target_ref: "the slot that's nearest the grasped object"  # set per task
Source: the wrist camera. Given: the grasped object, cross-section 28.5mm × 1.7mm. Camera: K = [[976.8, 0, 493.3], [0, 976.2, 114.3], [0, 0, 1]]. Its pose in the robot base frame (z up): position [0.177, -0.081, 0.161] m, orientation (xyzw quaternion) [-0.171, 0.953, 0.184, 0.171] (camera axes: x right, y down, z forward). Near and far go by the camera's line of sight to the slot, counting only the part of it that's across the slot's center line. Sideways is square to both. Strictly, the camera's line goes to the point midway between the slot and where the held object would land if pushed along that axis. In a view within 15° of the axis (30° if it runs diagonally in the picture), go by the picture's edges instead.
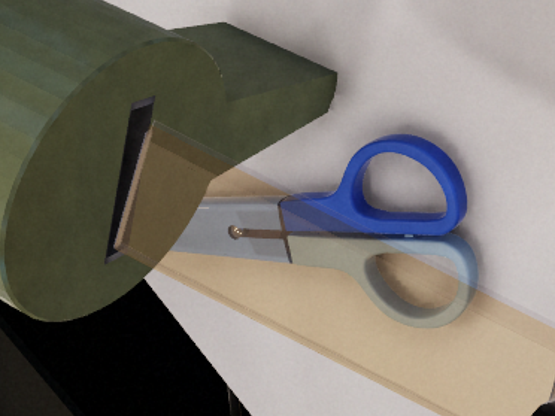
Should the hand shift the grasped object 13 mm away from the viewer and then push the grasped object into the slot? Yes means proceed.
No. Swing the grasped object's back end 13.4° toward the viewer, pivoting on its leading end. Roll it 4.2° clockwise, as seen from its back end. Then make that move, and guide it straight in.
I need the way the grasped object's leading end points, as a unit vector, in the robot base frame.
[0.97, -0.14, 0.19]
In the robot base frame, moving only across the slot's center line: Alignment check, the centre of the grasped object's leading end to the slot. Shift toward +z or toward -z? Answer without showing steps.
-z
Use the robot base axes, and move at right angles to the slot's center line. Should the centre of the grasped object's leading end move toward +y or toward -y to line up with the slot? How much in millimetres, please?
+y, 8 mm
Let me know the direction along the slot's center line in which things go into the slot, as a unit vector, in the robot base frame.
[1.00, 0.00, 0.00]
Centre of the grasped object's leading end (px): (132, 185)
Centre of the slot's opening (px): (129, 181)
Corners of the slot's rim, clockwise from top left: (131, 110), (153, 103), (127, 247), (106, 258)
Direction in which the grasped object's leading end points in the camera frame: [-0.89, -0.45, 0.04]
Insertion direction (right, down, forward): [-0.88, -0.39, 0.26]
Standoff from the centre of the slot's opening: 9 mm
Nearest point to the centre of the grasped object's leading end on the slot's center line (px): (167, 201)
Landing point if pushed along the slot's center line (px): (91, 164)
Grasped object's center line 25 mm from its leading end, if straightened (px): (246, 245)
